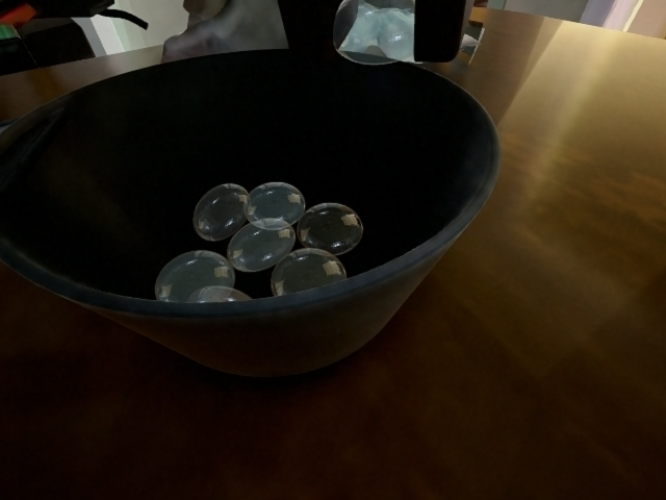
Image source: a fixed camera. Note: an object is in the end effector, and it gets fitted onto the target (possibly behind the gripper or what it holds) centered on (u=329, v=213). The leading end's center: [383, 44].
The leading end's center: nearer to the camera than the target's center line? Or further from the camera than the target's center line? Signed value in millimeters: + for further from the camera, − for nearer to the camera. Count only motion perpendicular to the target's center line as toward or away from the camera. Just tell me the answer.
1

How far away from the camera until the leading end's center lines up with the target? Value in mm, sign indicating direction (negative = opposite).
-1

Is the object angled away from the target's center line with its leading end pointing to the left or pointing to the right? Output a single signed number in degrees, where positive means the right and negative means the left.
8

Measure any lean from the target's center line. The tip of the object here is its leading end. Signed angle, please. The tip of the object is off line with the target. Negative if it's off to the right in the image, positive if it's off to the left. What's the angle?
-8°

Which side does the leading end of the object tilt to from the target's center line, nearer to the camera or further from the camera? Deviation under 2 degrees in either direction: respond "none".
further

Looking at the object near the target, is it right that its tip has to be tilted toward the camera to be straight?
Yes

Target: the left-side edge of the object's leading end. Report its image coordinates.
[336, 51]

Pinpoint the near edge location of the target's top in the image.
[328, 228]

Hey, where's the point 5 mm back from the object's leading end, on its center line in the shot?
[382, 15]

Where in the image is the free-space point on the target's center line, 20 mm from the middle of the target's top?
[327, 148]

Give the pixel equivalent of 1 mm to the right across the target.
3.6

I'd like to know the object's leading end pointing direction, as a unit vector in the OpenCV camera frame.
[0.16, 0.56, 0.82]

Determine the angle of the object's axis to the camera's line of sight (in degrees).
65 degrees

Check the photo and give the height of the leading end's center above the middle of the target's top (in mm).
41 mm

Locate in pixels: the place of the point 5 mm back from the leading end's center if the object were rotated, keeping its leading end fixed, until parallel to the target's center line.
[386, 13]

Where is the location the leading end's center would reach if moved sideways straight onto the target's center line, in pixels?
[324, 47]

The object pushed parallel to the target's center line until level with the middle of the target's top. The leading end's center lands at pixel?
[369, 211]
